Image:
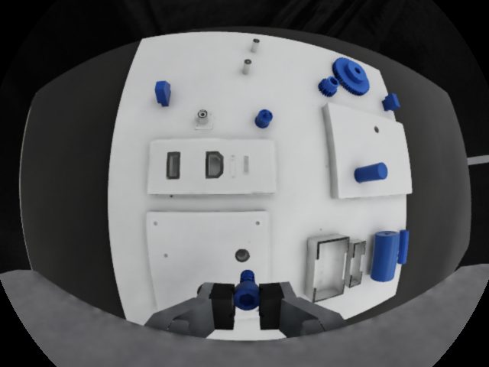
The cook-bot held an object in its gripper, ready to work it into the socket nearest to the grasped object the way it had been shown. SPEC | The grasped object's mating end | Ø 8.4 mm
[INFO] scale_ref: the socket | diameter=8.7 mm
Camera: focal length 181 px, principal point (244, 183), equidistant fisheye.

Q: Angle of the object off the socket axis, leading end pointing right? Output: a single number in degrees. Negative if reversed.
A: 9

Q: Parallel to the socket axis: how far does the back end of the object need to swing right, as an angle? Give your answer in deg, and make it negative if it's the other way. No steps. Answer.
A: 9

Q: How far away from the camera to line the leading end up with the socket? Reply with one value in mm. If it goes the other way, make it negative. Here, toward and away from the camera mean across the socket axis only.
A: 5

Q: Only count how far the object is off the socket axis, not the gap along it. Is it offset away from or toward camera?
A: Toward
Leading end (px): (247, 275)
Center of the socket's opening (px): (242, 255)
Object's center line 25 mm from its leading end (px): (246, 296)
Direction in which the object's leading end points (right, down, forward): [0.03, 0.08, 1.00]
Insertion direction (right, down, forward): [-0.13, 0.09, 0.99]
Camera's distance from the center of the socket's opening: 16.3 cm

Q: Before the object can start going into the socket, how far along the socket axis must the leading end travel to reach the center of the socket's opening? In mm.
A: Can't tell exactly from this far: roughly 40 to 57 mm. A closer look would help.
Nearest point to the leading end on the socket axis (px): (252, 280)
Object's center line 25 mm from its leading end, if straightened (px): (255, 295)
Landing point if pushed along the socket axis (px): (238, 251)
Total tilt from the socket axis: 9°
